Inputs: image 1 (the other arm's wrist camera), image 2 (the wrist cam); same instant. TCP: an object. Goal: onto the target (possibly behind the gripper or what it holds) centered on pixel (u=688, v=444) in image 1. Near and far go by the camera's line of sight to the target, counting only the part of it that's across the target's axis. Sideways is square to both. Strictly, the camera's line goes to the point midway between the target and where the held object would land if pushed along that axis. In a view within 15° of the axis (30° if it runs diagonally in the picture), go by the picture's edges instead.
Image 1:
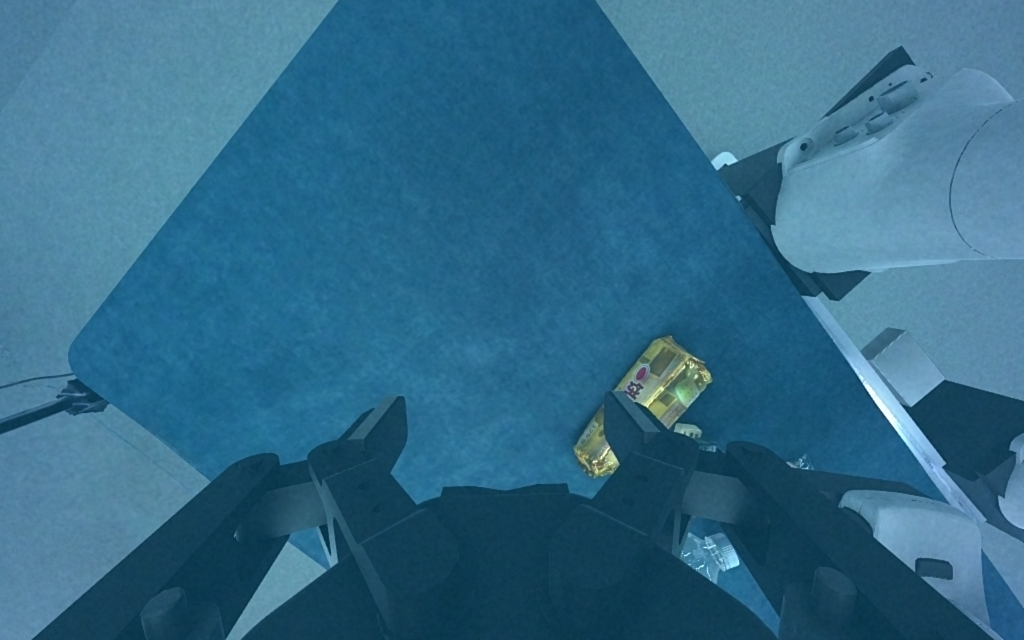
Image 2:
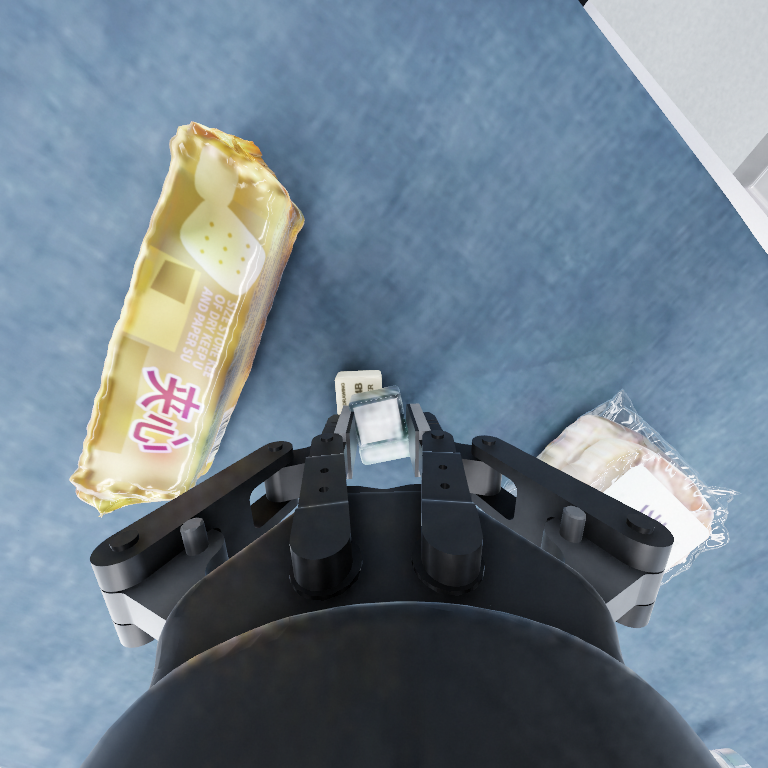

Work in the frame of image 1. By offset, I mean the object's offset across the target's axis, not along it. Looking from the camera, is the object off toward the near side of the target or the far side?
Far side
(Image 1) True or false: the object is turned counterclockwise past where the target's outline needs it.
True
